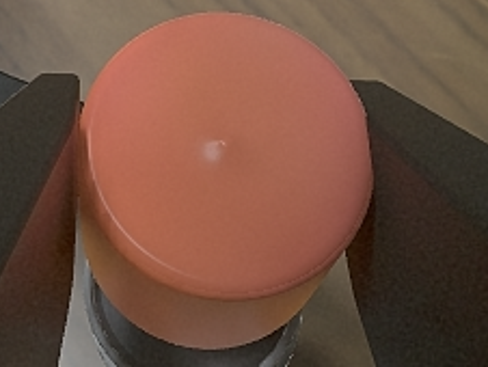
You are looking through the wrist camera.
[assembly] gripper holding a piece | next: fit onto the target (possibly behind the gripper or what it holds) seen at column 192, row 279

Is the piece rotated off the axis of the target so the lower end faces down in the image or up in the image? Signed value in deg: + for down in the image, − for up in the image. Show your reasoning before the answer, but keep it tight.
Lower end at (205, 217)
20 mm back along its center line: (221, 159)
If it were straight, that would be at (204, 173)
The difference has a component of 14.1 px up in the image
At about 10.66 px/mm, that's 14.1 / 10.66 = 1.3 mm
Its rear end leans asin(1.3 / 20) = 4° that way, so its lower end points down in the image
Answer: 4
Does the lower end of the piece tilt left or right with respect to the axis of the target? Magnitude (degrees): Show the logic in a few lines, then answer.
Lower end at (205, 217)
20 mm back along its center line: (221, 159)
If it were straight, that would be at (204, 173)
The difference has a component of 18.2 px right
At about 10.8 px/mm, that's 18.2 / 10.8 = 1.7 mm
Its rear end leans asin(1.7 / 20) = 5° that way, so its lower end points left
Answer: left, 5°
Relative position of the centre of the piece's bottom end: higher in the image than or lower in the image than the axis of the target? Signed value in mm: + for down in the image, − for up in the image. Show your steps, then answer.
Lower end at (205, 217), target at (192, 279)
Gap along the axis ≈ 4.3 mm
Pushed straight on, it lands at (205, 225)
Its miss has a component of 54.1 px up in the image
Scale that way ≈ 9.14 px/mm
Offset = 54.1 / 9.14 = 5.9 mm
Answer: -5.9
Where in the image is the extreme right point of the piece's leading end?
(329, 218)
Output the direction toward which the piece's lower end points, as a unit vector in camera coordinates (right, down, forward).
[-0.01, 0.49, 0.87]
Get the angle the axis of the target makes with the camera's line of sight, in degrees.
8°
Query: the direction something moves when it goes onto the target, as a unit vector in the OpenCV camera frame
[0.07, 0.43, 0.90]
